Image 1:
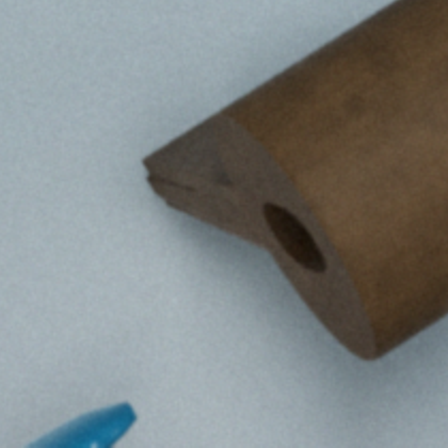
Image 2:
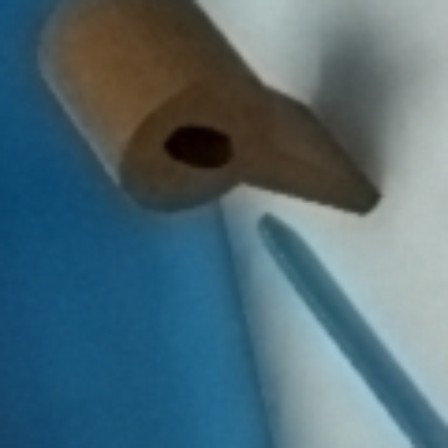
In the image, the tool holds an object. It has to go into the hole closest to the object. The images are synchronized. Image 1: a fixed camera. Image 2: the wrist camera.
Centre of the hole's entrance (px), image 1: (294, 237)
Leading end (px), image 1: (132, 410)
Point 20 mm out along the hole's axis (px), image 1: (142, 334)
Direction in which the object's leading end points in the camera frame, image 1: [0.86, -0.48, 0.16]
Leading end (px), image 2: (266, 217)
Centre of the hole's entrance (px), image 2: (201, 147)
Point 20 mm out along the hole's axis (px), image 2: (256, 220)
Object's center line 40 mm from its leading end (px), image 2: (402, 397)
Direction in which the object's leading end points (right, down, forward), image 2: [-0.60, -0.72, 0.35]
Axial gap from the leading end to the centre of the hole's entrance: 26.4 mm
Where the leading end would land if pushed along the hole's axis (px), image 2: (191, 118)
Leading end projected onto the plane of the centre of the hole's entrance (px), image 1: (333, 281)

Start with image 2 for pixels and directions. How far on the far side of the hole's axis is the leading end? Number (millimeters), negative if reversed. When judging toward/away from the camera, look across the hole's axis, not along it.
-8.2

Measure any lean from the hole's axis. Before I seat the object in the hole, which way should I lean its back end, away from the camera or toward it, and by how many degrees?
Toward the camera, by 5 degrees.

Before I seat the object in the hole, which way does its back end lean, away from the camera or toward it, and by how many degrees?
Away from the camera, by 5 degrees.

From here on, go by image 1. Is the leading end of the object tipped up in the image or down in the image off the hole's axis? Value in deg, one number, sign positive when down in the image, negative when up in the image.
3

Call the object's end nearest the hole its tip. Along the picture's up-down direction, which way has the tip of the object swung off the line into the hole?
Downward
